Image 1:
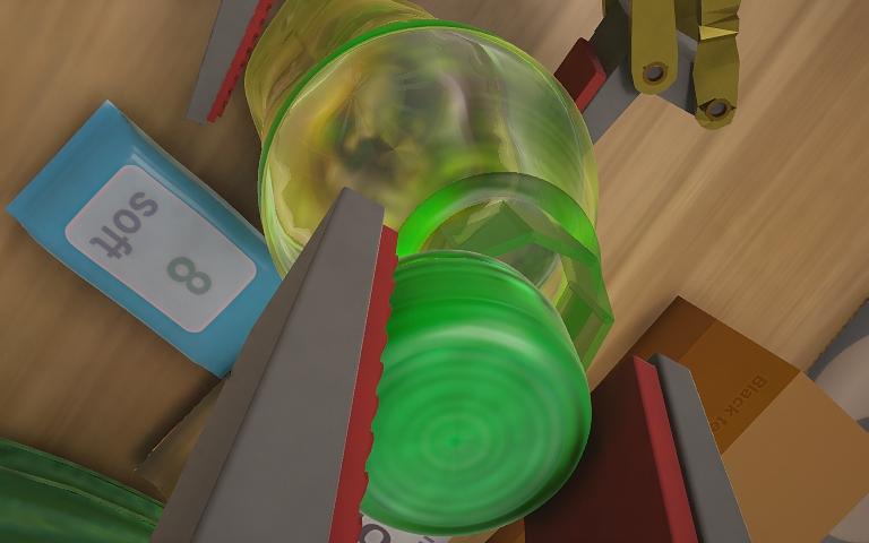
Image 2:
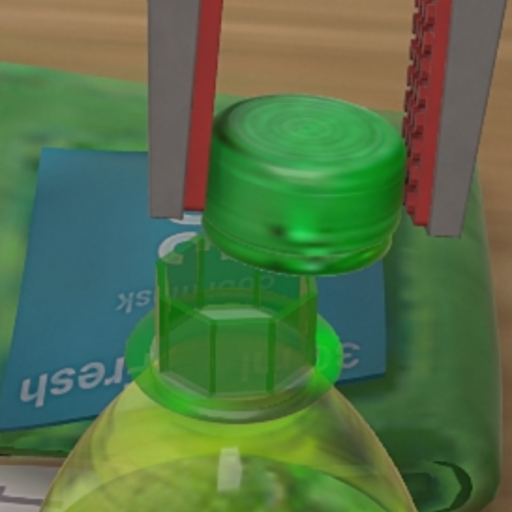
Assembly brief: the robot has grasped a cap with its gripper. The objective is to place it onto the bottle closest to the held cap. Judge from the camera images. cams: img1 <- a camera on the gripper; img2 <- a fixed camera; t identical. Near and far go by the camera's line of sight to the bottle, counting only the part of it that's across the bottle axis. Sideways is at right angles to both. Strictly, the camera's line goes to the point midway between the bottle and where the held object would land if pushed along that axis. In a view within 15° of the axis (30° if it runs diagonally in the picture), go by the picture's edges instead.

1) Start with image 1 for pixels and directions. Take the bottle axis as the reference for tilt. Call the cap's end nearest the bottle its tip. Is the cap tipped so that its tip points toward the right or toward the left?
Its tip points toward the right.

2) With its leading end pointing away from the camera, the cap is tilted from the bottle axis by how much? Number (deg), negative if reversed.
-1

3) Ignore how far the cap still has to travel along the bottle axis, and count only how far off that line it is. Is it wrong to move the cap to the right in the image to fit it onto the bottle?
No
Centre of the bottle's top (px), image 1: [523, 323]
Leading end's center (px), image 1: [442, 353]
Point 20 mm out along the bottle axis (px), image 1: [581, 401]
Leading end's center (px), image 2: [296, 233]
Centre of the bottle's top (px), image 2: [236, 277]
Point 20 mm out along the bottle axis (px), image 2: [239, 163]
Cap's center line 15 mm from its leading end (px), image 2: [306, 141]
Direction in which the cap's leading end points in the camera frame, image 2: [-0.11, 0.89, 0.45]
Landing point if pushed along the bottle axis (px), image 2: [295, 249]
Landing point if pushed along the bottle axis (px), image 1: [437, 342]
